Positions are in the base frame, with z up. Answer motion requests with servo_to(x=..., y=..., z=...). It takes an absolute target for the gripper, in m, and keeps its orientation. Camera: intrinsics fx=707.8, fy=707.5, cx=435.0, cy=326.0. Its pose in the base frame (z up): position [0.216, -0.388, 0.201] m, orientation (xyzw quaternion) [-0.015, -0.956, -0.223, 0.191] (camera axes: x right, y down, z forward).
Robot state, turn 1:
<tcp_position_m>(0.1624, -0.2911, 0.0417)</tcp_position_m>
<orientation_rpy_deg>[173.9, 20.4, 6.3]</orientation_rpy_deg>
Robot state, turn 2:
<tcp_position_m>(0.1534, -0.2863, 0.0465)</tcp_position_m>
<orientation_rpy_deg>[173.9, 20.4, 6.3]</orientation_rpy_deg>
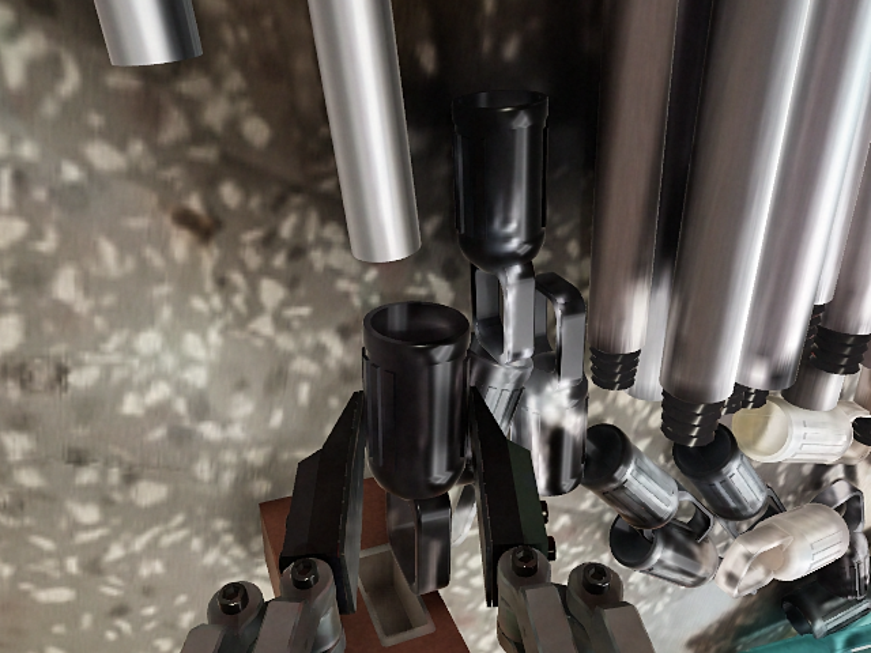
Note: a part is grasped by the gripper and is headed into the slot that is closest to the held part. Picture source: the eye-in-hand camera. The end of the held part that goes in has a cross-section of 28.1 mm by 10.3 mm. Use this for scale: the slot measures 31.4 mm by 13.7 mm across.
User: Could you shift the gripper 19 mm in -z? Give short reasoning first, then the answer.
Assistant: Now at (0.1534, -0.2863, 0.0465)
Move by (0.0000, 0.0000, -0.0190)
x: 0.1534 + 0.0000 = 0.1534
y: -0.2863 + 0.0000 = -0.2863
z: 0.0465 - 0.0190 = 0.0275
Final answer: servo_to(x=0.1534, y=-0.2863, z=0.0275)
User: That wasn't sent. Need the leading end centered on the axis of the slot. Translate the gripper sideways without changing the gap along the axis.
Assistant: servo_to(x=0.1623, y=-0.2860, z=0.0468)
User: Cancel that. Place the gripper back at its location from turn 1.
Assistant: servo_to(x=0.1624, y=-0.2911, z=0.0417)
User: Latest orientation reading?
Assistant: [173.9, 20.4, 6.3]
